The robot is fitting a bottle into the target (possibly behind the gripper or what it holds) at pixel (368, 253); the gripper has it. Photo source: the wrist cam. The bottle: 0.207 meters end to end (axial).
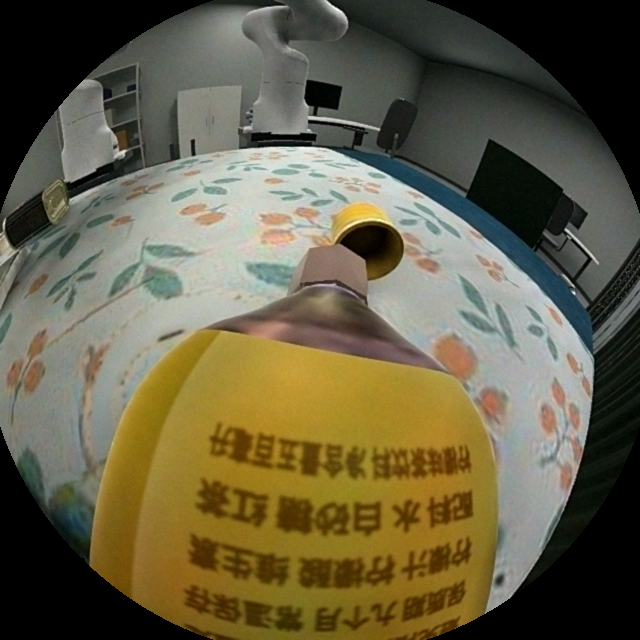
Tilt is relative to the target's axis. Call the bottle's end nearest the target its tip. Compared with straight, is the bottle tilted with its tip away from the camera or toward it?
It's tilted with its tip away from the camera.
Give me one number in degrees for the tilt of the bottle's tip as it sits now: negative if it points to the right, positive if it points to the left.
-8°
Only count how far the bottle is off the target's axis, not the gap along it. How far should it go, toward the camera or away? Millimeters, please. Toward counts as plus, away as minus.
-7.1 mm
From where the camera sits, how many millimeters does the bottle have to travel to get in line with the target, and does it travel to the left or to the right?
16.0 mm, to the right
